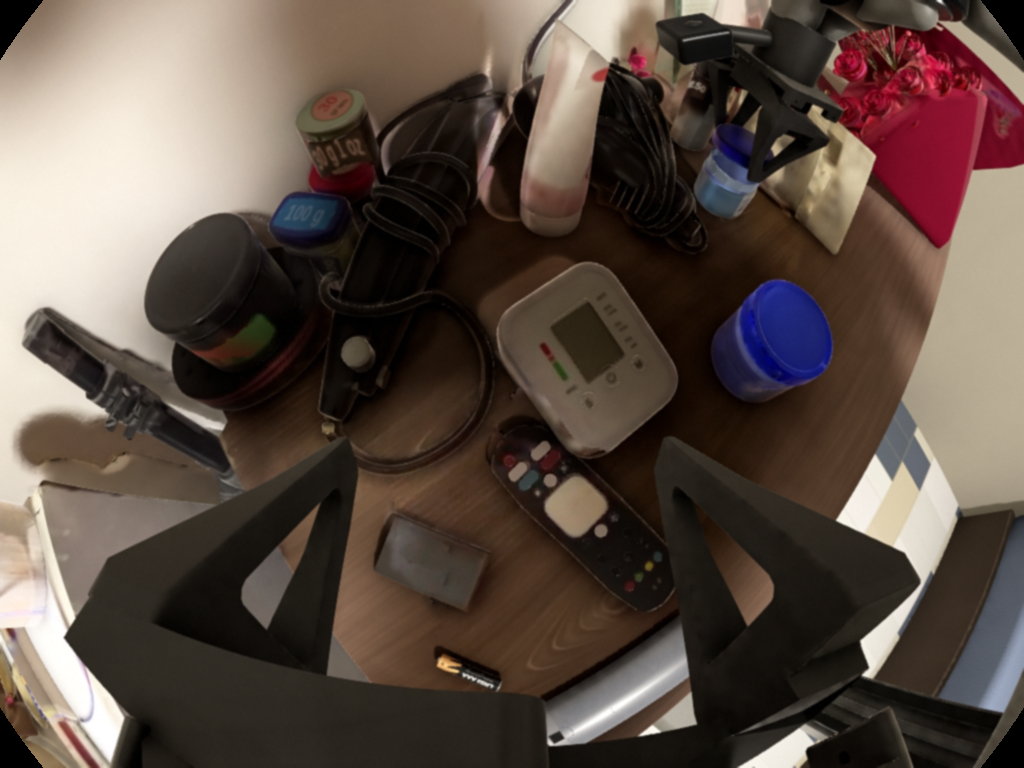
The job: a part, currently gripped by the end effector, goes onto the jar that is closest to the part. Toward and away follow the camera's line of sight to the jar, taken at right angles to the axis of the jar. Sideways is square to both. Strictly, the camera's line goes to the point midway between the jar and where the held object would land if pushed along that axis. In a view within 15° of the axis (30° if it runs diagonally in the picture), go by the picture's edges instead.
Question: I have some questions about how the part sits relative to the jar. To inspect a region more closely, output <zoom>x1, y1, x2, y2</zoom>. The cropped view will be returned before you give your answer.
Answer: <zoom>680, 90, 780, 190</zoom>
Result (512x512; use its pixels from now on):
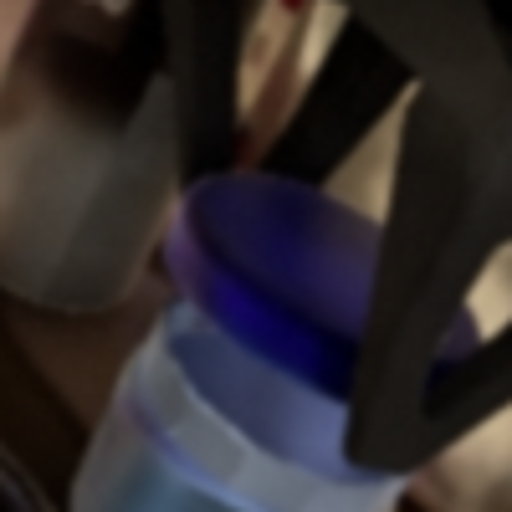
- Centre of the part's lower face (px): (314, 321)
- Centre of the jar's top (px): (293, 383)
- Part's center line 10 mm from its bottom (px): (334, 277)
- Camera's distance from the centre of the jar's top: 42.2 cm
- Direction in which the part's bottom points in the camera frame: [-0.01, 0.42, 0.91]
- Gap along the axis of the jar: 16.3 mm
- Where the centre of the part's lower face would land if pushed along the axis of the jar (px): (279, 383)
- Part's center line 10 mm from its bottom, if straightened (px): (336, 281)
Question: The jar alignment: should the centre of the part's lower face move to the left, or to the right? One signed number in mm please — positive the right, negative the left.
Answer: 2.1
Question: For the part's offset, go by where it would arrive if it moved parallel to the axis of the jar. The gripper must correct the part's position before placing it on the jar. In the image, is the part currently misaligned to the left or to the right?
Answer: To the left
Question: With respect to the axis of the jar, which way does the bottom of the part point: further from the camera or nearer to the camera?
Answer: Nearer
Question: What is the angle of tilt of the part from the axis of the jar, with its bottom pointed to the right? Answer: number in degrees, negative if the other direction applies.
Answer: 4
